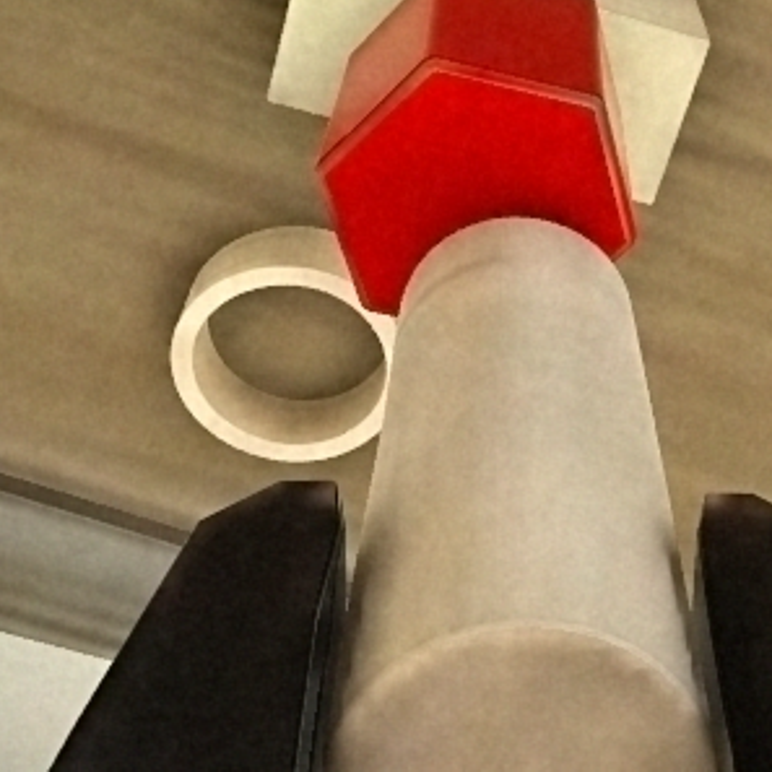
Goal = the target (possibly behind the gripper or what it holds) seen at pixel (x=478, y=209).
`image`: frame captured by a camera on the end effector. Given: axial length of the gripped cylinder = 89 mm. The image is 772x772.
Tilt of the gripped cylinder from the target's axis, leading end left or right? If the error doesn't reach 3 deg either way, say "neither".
neither
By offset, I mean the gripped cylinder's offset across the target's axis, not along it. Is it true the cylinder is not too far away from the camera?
No
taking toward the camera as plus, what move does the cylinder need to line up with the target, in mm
+13.6 mm
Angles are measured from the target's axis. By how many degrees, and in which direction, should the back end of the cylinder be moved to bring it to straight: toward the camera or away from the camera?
8.6°, away from the camera
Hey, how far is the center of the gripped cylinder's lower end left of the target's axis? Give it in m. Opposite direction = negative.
-0.0053
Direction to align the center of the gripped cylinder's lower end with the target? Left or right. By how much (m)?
Left, 0.0053 m
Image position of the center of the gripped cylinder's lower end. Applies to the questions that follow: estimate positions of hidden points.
[516, 322]
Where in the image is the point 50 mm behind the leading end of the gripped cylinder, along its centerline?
[513, 524]
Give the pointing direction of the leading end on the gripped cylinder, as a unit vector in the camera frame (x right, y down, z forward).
[-0.07, -0.28, 0.96]
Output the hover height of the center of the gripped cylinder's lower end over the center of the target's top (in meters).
0.0048 m
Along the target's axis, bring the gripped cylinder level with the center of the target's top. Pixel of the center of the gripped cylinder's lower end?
[516, 303]
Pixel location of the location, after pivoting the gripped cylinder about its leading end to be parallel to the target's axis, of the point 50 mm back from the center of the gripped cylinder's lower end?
[514, 589]
